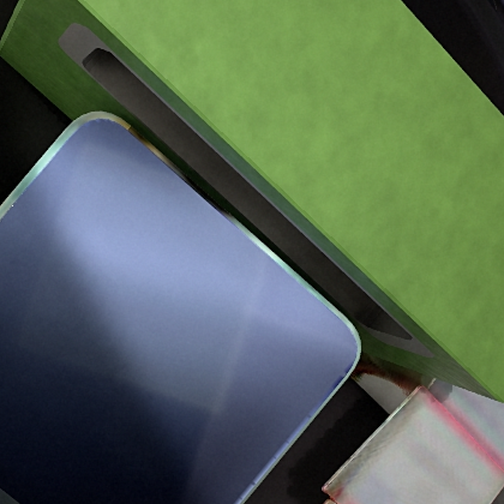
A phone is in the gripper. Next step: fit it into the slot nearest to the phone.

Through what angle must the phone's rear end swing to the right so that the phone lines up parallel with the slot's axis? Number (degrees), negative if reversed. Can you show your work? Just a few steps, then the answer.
Leading end at (233,223)
50 mm back along its center line: (89,395)
If it were straight, that would be at (93,398)
The difference has a component of 4.9 px to the left
At about 4.54 px/mm, that's 4.9 / 4.54 = 1.1 mm
Its rear end leans asin(1.1 / 50) = 1° that way, so its leading end points to the right
Final answer: 1

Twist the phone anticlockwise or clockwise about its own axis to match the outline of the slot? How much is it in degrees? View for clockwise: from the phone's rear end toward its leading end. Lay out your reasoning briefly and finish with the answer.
Across its leading end, its midline runs from (106,110) to (353,329)
Matched to the slot, that would run from (111,106) to (342,326)
So it's rolled about 8° anticlockwise
Final answer: Clockwise, 8°

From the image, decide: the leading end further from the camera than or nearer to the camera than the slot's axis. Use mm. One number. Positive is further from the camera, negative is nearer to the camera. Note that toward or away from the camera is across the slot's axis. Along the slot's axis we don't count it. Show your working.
Leading end at (233,223), slot at (251,205)
Gap along the axis ≈ 1.9 mm
Pushed straight in, it lands at (238,216)
Its miss has a component of 16.6 px further from the camera
Scale that way ≈ 1.19 px/mm
Offset = 16.6 / 1.19 = 13.9 mm
Final answer: 13.9

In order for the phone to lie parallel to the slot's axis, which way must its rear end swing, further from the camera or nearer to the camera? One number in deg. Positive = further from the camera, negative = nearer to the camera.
0

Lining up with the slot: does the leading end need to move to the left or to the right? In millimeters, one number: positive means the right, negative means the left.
0.5

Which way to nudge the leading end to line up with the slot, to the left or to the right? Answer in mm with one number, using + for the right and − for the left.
0.5

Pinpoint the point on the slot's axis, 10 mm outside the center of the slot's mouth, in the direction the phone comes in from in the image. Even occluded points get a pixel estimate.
(220,243)

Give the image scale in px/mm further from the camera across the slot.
1.3

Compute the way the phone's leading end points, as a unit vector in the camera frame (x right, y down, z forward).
[0.64, -0.77, 0.02]
